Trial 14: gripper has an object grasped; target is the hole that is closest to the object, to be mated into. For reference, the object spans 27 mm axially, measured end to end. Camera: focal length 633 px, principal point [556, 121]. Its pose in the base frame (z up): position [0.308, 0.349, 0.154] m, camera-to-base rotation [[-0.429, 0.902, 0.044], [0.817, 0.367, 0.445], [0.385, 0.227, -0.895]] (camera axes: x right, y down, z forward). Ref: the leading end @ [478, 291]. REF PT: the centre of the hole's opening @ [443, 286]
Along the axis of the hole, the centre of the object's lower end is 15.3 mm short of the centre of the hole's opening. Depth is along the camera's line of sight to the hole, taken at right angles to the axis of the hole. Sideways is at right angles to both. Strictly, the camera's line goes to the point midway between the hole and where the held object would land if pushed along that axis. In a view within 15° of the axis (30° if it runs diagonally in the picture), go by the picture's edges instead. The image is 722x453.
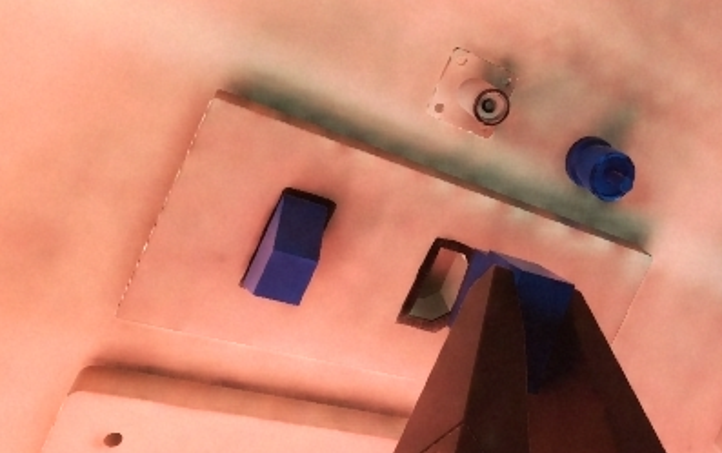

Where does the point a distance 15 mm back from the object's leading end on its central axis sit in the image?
[504, 312]
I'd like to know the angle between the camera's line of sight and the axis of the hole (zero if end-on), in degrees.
30
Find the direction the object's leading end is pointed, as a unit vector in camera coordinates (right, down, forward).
[-0.46, -0.05, 0.88]
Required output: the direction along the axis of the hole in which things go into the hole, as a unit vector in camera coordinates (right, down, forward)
[-0.39, -0.23, 0.89]
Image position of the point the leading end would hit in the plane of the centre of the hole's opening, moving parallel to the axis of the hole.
[460, 261]
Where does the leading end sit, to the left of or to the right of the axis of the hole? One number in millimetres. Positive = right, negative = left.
6.5
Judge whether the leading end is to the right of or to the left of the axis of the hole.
right
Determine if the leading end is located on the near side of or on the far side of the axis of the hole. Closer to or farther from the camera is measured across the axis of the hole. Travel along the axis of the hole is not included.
near side
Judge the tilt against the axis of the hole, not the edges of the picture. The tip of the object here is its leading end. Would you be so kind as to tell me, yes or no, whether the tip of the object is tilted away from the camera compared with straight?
Yes
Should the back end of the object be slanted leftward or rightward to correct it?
It should be slanted leftward.
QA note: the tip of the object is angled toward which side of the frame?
Left
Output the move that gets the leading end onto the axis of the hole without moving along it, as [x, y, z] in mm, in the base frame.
[7.2, -1.4, 0.0]
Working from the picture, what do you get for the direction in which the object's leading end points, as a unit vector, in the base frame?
[0.19, 0.00, -0.98]
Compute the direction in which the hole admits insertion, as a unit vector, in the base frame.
[0.00, 0.00, -1.00]
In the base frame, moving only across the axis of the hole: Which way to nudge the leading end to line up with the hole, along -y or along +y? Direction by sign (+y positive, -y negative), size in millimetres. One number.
-1.4
